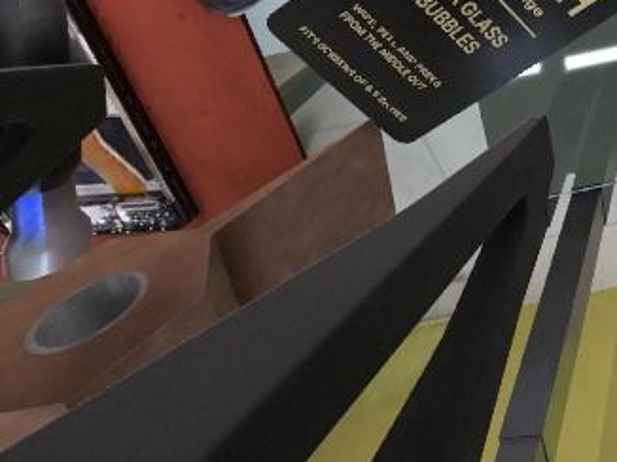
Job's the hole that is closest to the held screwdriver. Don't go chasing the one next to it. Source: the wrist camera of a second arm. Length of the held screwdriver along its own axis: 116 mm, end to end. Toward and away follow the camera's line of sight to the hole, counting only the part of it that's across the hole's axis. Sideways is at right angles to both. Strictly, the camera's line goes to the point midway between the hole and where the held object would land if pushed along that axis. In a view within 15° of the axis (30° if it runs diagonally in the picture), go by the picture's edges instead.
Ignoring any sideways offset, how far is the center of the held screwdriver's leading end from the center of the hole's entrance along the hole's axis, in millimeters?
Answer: 21.1 mm
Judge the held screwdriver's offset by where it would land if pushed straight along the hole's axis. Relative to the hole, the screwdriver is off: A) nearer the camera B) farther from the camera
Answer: A
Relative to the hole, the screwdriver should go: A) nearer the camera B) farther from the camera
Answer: B
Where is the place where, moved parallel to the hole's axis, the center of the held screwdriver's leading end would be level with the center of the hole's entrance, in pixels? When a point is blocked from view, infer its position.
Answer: [82, 319]
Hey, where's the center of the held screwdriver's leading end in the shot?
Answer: [50, 259]
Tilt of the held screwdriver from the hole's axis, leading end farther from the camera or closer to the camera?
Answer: Closer
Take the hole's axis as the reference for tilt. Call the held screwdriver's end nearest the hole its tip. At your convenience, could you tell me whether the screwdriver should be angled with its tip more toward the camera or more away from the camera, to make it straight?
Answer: Away
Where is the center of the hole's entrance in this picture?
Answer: [90, 309]
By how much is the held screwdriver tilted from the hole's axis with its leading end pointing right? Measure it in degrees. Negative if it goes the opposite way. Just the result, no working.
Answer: -10
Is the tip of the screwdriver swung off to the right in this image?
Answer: No.
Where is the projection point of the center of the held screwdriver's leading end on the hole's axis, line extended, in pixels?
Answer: [59, 250]
